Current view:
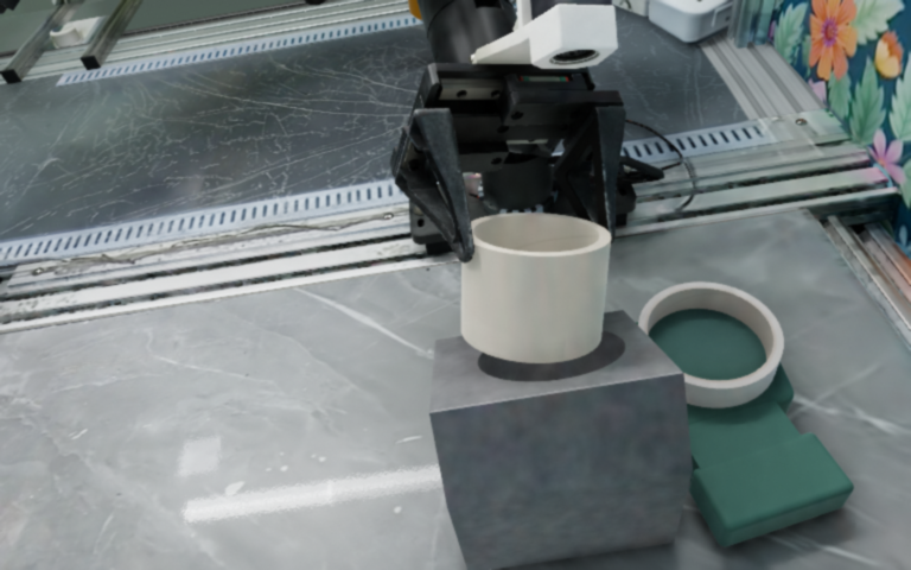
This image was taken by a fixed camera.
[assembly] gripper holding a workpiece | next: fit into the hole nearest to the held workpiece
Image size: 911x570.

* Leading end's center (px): [530, 329]
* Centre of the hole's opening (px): [550, 352]
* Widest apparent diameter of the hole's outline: 148 px
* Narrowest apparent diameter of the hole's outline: 51 px
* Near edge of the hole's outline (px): [555, 380]
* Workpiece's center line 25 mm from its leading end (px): [532, 289]
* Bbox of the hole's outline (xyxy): [477, 327, 625, 381]
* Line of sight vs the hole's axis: 70°
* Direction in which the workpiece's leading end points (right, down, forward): [-0.01, 0.93, 0.37]
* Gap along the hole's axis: 12.1 mm
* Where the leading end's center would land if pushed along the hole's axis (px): [533, 349]
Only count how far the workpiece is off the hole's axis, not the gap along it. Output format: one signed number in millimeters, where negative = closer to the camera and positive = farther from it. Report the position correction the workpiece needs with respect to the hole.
-7.5
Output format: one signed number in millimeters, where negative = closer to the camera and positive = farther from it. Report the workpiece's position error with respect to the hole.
7.5
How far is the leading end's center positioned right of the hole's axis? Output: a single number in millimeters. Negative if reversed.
-9.2
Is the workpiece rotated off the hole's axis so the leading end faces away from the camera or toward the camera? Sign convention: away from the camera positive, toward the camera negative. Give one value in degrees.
8
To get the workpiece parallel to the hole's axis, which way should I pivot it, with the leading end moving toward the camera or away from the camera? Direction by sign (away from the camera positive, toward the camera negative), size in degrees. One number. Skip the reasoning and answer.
-8
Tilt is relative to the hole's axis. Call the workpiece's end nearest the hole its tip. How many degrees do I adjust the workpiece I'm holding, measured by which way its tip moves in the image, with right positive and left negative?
10°
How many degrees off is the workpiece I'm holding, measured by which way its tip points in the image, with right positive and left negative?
-10°
